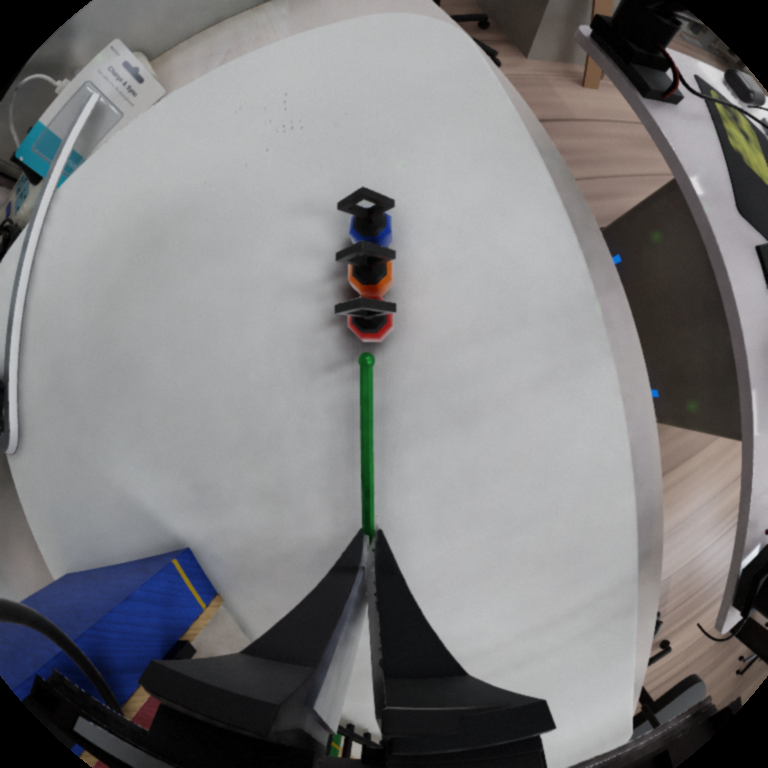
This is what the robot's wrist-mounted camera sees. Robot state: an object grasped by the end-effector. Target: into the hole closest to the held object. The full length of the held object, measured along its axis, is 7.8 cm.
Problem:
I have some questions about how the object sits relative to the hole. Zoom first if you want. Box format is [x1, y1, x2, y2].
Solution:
[240, 230, 500, 490]
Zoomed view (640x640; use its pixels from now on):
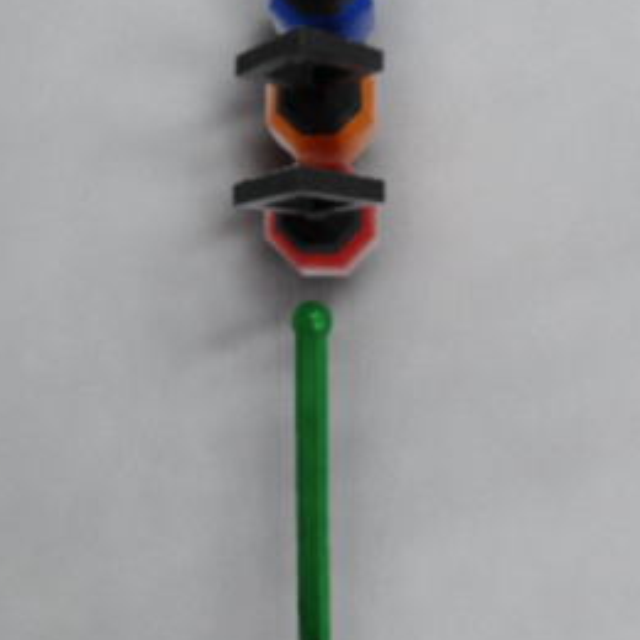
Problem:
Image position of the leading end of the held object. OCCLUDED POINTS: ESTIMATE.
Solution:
x=311, y=300
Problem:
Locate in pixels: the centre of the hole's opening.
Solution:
x=308, y=73
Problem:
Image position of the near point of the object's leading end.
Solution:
x=311, y=297
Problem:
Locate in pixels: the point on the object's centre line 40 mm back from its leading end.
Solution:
x=314, y=612
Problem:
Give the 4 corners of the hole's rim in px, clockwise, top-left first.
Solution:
x=262, y=75, x=303, y=57, x=355, y=71, x=313, y=87
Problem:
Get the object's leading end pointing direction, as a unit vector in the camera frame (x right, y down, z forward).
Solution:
[-0.01, -1.00, 0.02]
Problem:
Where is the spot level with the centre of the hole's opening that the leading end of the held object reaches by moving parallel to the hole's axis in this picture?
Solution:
x=311, y=80
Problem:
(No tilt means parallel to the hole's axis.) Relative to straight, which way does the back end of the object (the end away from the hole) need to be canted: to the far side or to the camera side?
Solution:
Far side
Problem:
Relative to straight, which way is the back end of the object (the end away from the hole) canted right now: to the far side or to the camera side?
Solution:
Camera side
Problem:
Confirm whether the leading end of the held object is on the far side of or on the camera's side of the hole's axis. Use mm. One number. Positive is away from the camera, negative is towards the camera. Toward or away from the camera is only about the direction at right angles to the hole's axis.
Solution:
3
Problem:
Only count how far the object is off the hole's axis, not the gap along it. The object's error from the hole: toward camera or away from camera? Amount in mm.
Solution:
Away from camera, 3 mm.
